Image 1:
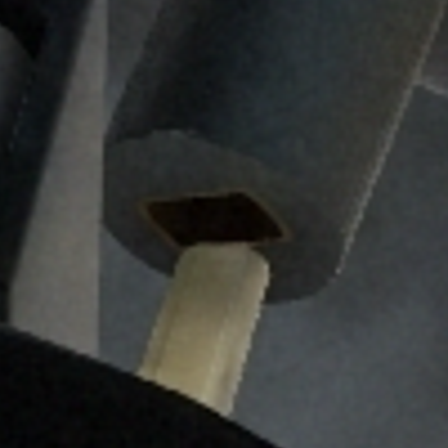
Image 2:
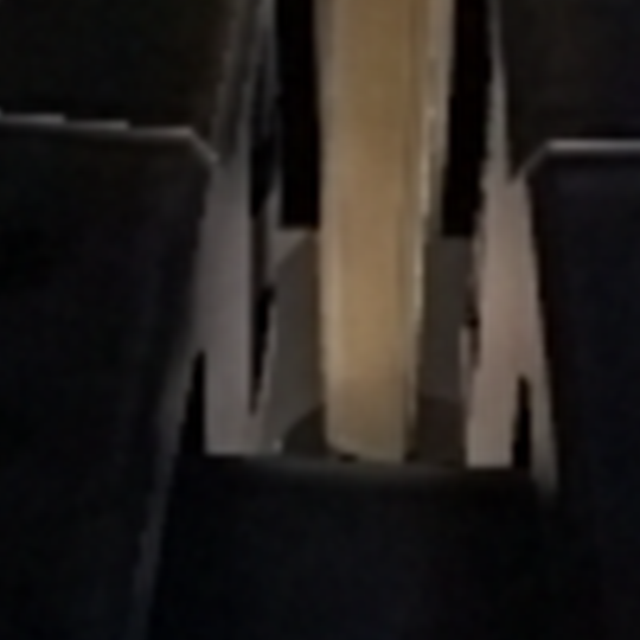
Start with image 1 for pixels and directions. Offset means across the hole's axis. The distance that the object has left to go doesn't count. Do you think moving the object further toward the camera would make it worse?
Yes
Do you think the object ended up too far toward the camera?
Yes
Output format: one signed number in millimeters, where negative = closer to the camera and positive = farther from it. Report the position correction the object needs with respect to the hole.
2.2
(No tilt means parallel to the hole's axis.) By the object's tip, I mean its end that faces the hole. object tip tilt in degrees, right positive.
-3.0
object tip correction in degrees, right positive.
3.0
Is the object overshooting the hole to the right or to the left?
right
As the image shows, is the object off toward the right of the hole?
Yes
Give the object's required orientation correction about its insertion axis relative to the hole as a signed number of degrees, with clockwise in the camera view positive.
-15.8°
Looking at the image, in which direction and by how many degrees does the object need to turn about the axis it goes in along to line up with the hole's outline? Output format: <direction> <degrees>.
counterclockwise 15.8
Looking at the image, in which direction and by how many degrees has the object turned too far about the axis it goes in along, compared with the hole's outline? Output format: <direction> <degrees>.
clockwise 15.8
